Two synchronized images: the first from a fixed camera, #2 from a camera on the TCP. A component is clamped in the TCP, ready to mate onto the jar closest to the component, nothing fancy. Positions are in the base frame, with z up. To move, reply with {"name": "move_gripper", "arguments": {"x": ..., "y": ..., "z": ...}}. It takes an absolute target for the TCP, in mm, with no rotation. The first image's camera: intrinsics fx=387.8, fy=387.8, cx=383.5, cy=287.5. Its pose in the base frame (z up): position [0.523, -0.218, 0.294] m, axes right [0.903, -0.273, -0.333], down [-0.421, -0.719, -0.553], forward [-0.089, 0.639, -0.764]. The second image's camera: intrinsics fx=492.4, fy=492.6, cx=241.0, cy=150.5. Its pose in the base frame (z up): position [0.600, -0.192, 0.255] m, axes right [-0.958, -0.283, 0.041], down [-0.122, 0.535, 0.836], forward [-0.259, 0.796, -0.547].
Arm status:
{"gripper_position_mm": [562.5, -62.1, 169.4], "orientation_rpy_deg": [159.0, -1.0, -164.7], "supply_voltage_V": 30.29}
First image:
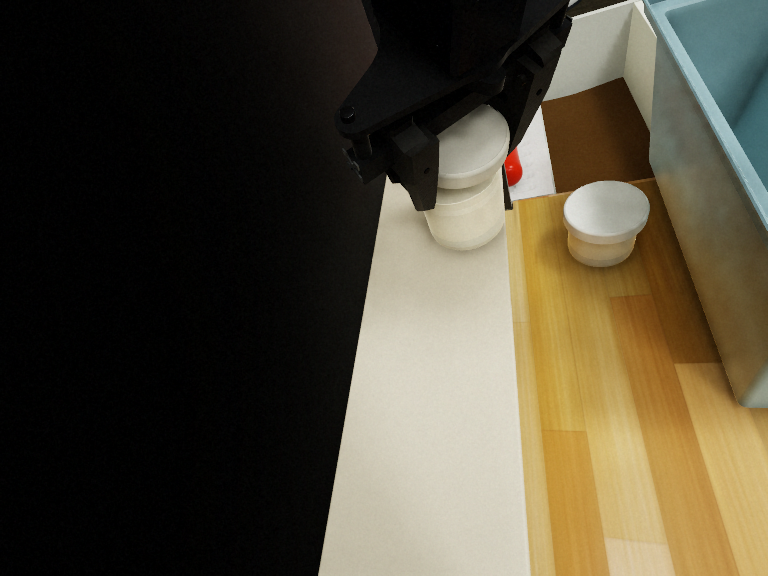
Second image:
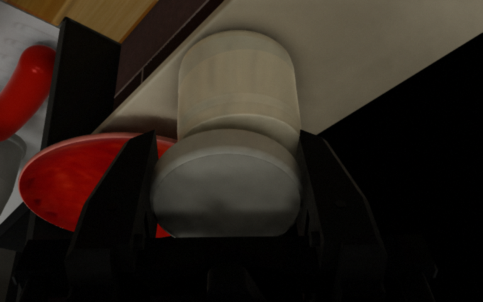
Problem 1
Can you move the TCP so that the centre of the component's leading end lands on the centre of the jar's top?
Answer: {"name": "move_gripper", "arguments": {"x": 558.3, "y": -63.8, "z": 158.5}}

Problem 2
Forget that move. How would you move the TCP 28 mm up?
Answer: {"name": "move_gripper", "arguments": {"x": 562.5, "y": -62.1, "z": 197.4}}
